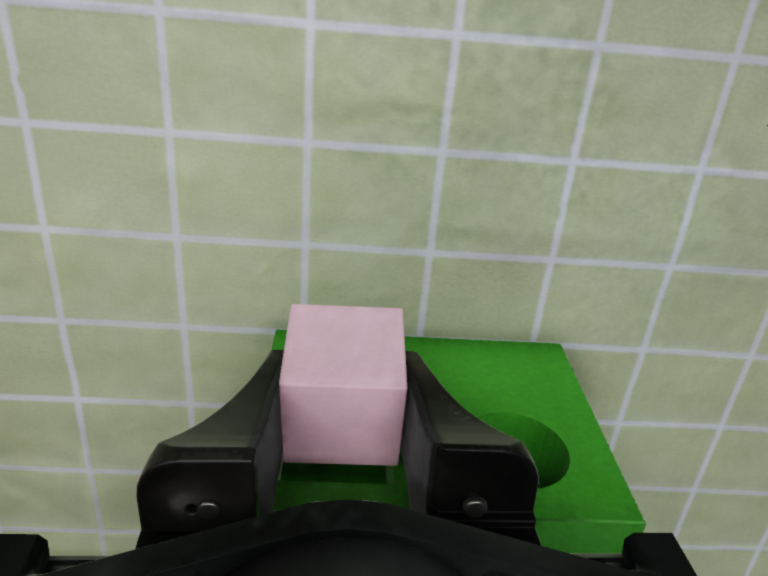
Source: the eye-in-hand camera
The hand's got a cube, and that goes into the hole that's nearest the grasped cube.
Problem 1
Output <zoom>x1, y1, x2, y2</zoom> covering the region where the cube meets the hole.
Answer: <zoom>210, 290, 470, 550</zoom>
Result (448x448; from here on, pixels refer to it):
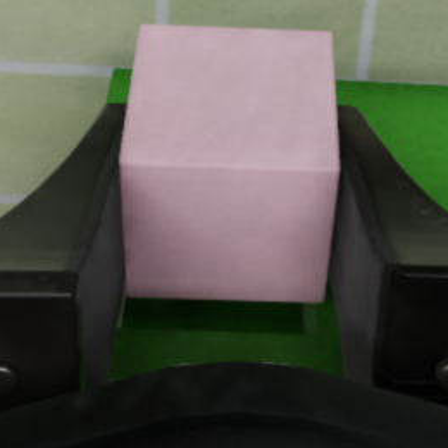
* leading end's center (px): (228, 225)
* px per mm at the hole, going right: 5.3

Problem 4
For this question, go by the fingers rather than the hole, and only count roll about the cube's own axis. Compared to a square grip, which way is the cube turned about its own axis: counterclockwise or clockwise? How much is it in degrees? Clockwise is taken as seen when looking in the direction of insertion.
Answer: 1° clockwise
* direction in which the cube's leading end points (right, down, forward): [-0.06, 0.79, 0.61]

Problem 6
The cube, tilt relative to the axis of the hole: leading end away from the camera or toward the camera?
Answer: away
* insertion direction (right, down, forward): [-0.08, 0.87, 0.48]
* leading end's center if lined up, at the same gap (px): (218, 239)
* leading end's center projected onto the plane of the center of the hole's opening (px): (227, 245)
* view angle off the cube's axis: 41°

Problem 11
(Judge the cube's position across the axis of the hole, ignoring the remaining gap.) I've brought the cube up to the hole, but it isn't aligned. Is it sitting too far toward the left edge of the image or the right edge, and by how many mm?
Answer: The right edge, 1.7 mm

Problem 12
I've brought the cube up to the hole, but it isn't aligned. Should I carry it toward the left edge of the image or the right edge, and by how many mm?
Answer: The left edge, 1.7 mm
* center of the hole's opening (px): (217, 259)
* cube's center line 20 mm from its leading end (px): (231, 151)
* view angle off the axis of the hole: 48°

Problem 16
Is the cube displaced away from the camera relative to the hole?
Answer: Yes

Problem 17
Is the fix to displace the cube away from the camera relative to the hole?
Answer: No
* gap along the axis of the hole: 4.9 mm

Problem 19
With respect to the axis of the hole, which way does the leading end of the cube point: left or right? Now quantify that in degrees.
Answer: 1° right
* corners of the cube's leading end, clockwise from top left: (143, 155), (318, 161), (324, 305), (125, 299)
